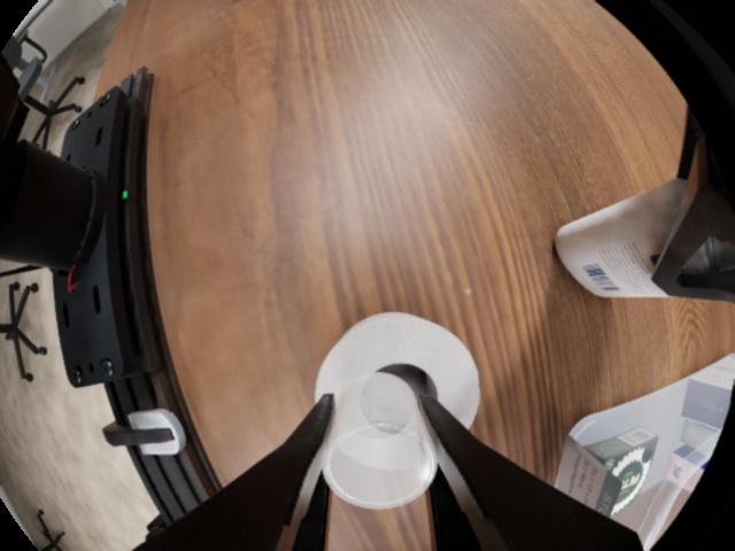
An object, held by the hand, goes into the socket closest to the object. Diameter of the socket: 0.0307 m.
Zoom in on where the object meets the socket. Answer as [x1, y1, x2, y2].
[260, 310, 490, 540]
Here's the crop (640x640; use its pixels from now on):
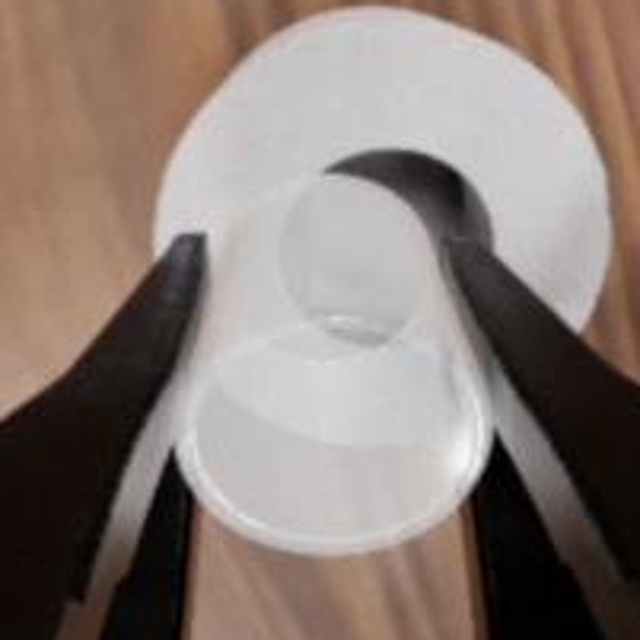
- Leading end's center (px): (326, 273)
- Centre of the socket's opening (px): (387, 252)
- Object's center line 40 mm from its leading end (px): (333, 438)
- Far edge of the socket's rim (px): (399, 346)
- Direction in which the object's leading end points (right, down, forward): [0.02, 0.03, 1.00]
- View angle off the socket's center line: 20°
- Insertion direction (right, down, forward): [0.02, 0.08, 1.00]
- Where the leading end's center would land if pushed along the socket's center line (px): (326, 264)
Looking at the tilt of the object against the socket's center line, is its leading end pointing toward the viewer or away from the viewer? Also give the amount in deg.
Toward, 3°
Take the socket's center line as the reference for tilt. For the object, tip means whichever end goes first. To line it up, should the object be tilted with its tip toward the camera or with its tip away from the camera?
Tilt it 3° with its tip away from the camera.
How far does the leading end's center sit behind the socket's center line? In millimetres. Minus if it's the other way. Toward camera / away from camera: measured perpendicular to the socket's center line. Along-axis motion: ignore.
0.5
